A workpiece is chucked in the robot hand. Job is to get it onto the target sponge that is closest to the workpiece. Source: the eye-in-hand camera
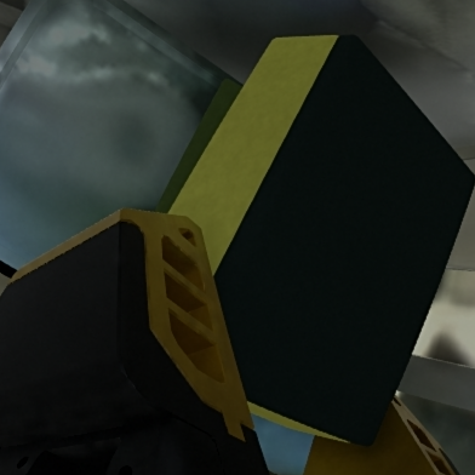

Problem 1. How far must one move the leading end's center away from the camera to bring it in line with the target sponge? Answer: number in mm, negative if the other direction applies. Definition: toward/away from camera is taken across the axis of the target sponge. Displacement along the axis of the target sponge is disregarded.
11.0
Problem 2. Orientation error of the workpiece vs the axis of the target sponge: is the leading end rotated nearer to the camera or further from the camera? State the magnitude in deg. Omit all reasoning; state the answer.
nearer, 14°
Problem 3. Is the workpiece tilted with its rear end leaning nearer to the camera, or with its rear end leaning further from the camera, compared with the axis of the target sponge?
further
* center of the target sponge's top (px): (253, 236)
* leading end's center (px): (291, 239)
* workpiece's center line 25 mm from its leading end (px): (357, 242)
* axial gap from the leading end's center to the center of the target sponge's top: 48.6 mm
